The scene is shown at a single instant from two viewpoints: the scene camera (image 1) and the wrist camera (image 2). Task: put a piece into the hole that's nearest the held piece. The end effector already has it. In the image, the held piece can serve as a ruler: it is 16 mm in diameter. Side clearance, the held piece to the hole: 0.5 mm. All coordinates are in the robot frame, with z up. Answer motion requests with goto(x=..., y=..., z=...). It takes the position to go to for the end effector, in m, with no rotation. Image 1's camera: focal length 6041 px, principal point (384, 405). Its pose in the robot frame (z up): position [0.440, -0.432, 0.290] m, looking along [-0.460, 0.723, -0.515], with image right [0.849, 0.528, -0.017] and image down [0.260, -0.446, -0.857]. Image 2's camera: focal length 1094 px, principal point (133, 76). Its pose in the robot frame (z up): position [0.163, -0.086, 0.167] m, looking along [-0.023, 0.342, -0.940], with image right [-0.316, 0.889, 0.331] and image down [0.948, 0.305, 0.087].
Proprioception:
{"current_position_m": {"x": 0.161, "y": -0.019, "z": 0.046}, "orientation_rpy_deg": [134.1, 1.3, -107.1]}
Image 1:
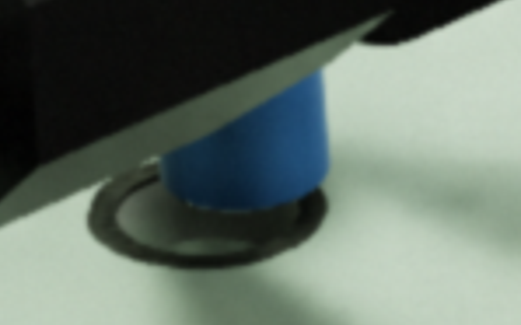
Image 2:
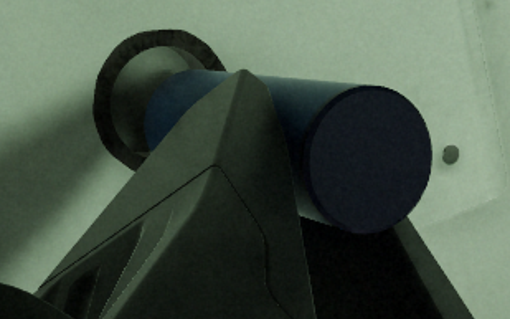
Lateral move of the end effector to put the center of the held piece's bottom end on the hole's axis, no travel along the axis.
goto(x=0.160, y=-0.024, z=0.046)

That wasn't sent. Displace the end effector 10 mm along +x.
goto(x=0.171, y=-0.019, z=0.046)

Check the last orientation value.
[134.1, 1.3, -107.1]
